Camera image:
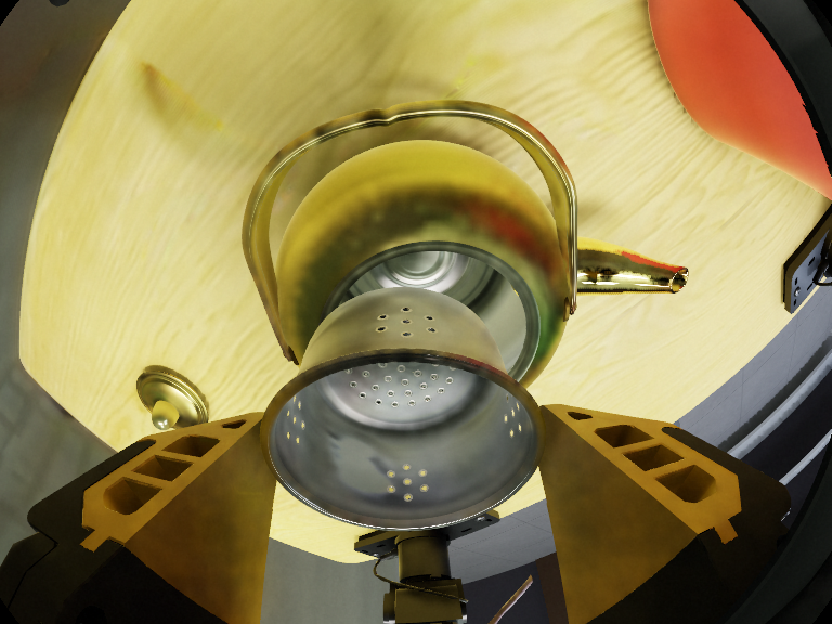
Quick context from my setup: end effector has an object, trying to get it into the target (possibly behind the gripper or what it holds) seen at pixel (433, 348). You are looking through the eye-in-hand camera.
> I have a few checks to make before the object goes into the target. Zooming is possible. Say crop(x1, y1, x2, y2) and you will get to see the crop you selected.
crop(160, 140, 580, 560)
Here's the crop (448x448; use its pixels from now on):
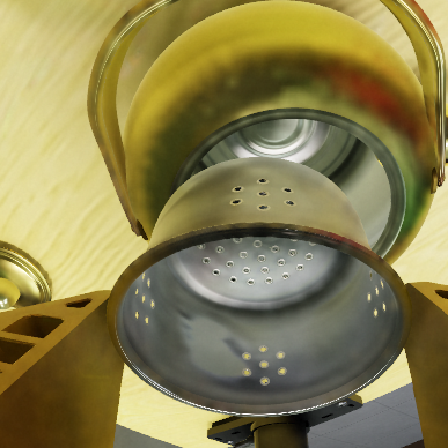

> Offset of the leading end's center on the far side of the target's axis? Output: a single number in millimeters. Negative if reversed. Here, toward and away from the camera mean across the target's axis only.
+3.4

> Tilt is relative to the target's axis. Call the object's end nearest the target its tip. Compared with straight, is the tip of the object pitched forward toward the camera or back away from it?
The tip is pitched back away from the camera.

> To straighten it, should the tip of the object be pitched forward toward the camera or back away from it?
The tip should be pitched forward toward the camera.

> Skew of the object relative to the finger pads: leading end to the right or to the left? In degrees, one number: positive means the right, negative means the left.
-1

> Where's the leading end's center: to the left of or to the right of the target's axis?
Left

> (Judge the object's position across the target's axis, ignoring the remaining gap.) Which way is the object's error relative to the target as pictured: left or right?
Left
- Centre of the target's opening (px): x=291, y=222
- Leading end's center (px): x=258, y=243
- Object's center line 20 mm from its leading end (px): x=259, y=286
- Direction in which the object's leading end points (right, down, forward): [-0.05, -0.48, 0.88]
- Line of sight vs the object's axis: 38°
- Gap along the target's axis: 5.0 mm
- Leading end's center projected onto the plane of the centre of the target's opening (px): x=258, y=233
